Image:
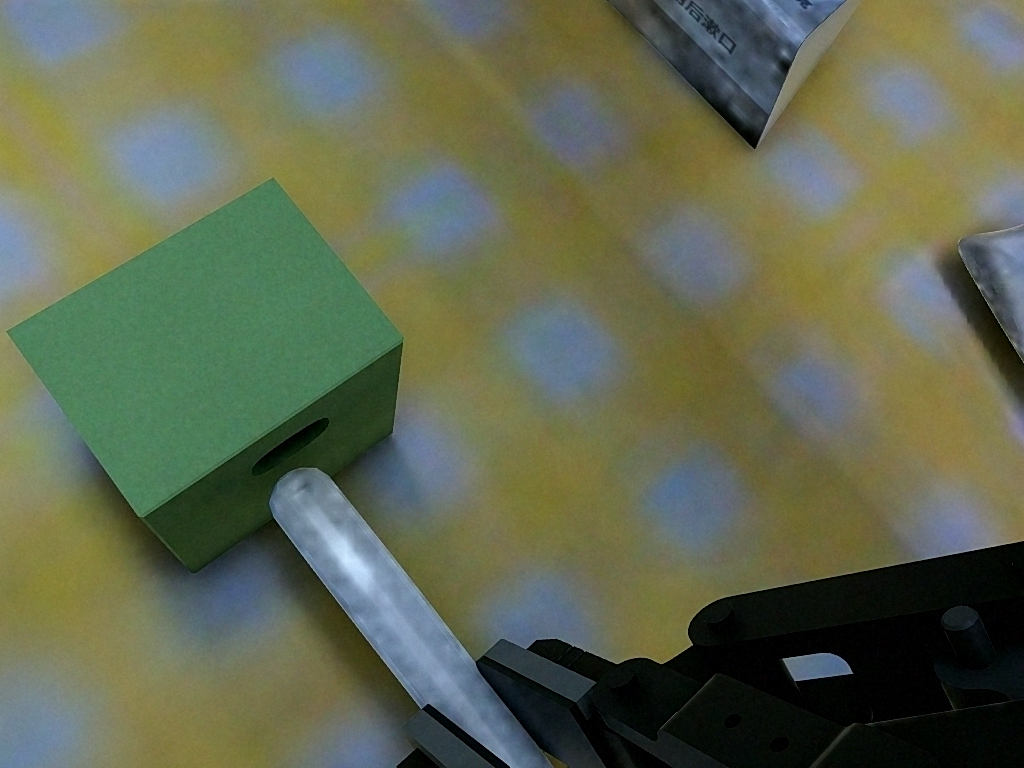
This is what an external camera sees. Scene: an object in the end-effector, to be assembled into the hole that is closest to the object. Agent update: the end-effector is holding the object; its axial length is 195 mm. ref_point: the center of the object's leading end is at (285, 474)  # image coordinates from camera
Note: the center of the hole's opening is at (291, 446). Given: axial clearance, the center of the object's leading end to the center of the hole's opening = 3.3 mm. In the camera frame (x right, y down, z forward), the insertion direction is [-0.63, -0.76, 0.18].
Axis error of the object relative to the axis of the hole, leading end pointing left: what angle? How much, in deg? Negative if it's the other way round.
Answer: -1.0
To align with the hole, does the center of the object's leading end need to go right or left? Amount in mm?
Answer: 4 mm right
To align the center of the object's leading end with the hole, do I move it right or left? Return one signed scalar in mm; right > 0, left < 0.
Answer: 4
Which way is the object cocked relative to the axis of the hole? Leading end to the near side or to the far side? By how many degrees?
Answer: 0.8° to the near side
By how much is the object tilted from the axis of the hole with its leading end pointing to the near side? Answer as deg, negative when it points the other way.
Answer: 0.8
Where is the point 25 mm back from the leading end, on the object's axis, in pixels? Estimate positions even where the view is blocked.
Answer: (355, 570)
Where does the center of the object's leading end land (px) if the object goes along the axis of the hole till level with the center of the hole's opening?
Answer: (276, 462)
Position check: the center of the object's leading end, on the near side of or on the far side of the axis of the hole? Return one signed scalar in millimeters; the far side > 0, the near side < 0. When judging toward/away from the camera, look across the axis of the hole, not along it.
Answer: 3
